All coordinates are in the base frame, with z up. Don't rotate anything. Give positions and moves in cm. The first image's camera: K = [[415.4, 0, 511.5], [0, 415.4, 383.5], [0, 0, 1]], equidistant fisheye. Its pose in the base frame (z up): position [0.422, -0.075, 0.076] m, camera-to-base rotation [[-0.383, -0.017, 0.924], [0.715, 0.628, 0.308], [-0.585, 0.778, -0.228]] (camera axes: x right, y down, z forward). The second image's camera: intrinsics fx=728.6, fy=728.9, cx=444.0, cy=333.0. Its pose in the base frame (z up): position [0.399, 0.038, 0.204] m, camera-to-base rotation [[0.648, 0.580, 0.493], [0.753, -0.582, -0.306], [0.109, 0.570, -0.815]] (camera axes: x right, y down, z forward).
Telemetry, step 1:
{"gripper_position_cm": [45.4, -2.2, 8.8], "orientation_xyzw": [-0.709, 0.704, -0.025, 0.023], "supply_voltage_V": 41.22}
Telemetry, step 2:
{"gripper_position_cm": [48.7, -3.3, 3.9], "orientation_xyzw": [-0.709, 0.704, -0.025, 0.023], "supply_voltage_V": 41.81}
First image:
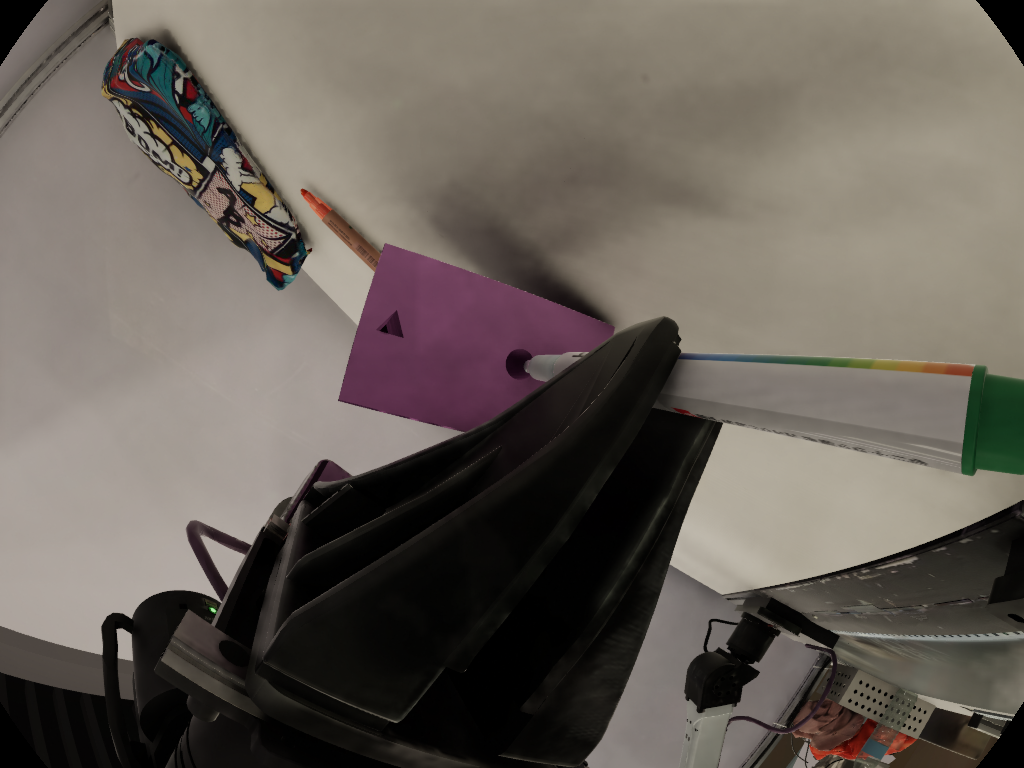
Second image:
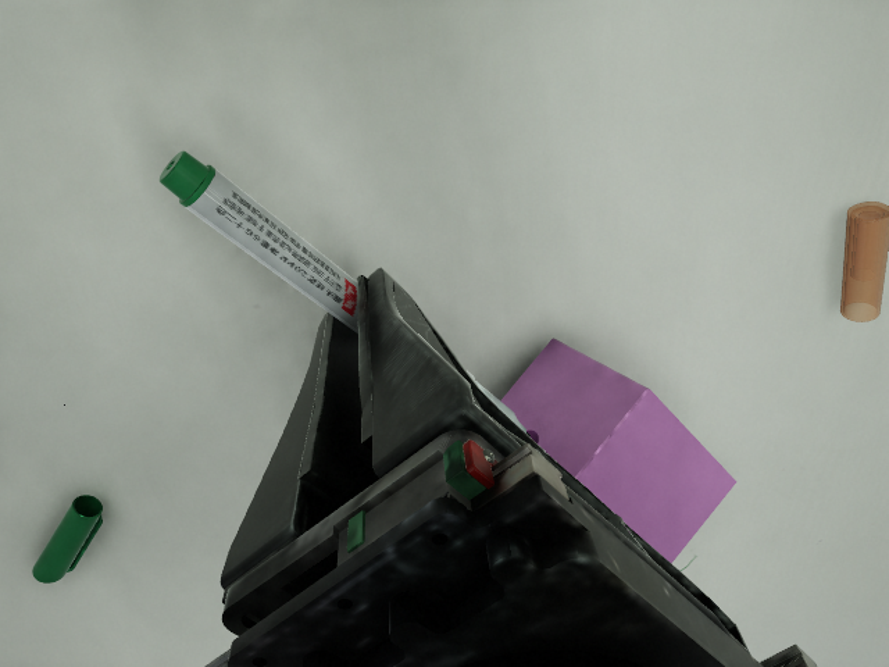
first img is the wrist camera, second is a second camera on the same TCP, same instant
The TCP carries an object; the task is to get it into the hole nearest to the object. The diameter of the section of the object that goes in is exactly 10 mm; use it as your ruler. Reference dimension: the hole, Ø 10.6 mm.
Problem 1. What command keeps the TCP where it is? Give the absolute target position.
[48.7, -3.3, 3.9]
